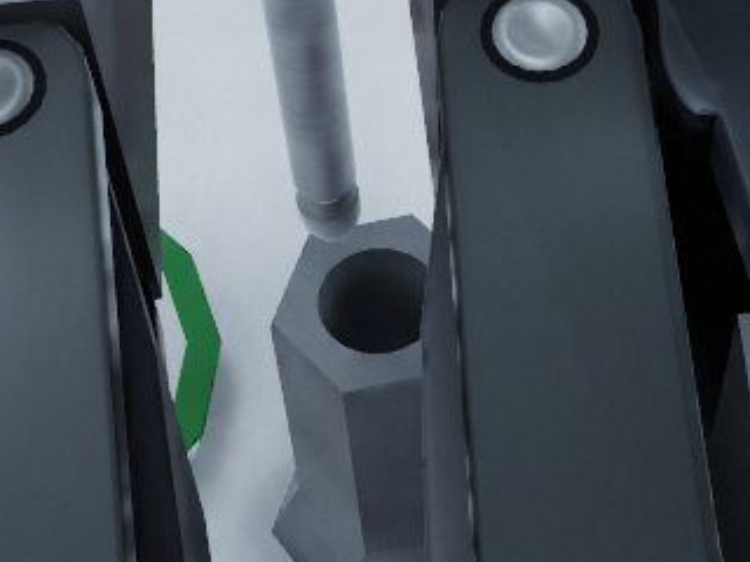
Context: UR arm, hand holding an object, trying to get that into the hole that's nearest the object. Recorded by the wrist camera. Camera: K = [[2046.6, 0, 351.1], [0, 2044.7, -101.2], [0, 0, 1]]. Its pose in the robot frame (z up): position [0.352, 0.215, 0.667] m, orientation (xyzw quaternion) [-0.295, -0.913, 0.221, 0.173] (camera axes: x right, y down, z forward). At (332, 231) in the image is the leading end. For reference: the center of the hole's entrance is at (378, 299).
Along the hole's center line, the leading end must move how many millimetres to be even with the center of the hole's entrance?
11.0 mm
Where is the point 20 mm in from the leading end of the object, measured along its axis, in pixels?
(313, 99)
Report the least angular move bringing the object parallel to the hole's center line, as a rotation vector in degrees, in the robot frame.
[5, -4, -2]
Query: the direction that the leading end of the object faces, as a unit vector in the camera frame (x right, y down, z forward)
[0.06, 0.61, 0.79]
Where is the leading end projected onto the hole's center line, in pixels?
(370, 224)
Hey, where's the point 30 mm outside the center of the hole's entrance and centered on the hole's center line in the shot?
(353, 74)
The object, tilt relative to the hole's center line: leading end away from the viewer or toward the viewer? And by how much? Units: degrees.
Away, 7 degrees
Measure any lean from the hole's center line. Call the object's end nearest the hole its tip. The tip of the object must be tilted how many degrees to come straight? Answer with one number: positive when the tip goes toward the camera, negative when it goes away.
+7°
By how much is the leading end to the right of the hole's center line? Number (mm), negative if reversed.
-3.1
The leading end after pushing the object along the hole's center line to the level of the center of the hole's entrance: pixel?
(342, 306)
